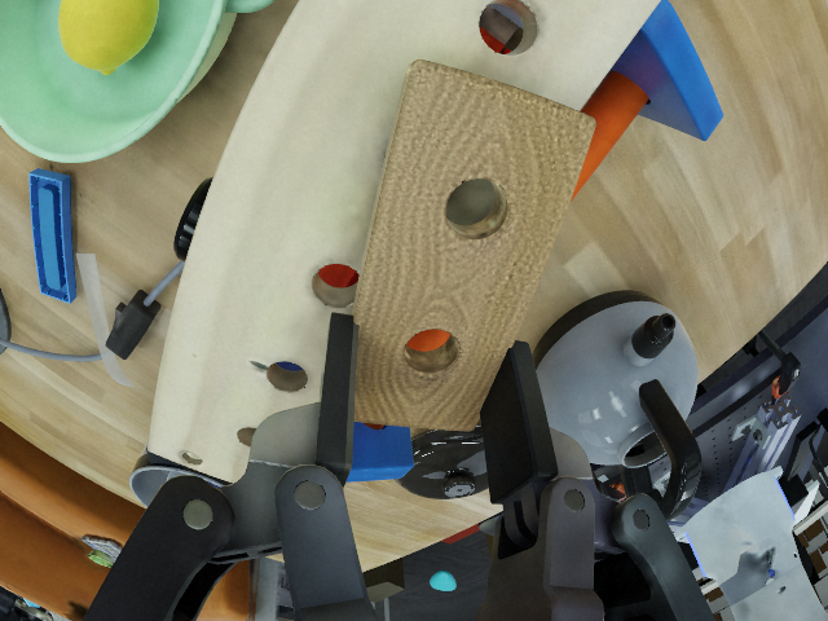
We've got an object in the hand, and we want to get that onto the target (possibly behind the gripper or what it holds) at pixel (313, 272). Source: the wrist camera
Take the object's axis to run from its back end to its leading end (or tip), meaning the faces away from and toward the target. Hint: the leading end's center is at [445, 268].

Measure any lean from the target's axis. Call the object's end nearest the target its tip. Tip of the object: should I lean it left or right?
Right.
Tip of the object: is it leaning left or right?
Left.
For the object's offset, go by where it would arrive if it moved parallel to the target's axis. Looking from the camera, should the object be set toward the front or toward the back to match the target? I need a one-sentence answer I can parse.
It should be set toward the back.
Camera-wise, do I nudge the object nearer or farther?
farther
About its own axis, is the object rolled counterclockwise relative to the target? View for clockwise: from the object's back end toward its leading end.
Yes
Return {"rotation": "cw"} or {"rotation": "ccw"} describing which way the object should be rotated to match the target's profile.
{"rotation": "cw"}
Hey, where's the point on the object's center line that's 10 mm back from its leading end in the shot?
[453, 287]
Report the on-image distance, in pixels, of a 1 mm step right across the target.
3.6
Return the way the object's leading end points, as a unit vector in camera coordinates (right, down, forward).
[-0.11, -0.51, 0.85]
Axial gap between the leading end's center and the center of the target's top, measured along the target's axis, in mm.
11.0 mm
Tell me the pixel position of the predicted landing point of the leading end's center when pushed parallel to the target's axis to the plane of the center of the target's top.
[439, 248]
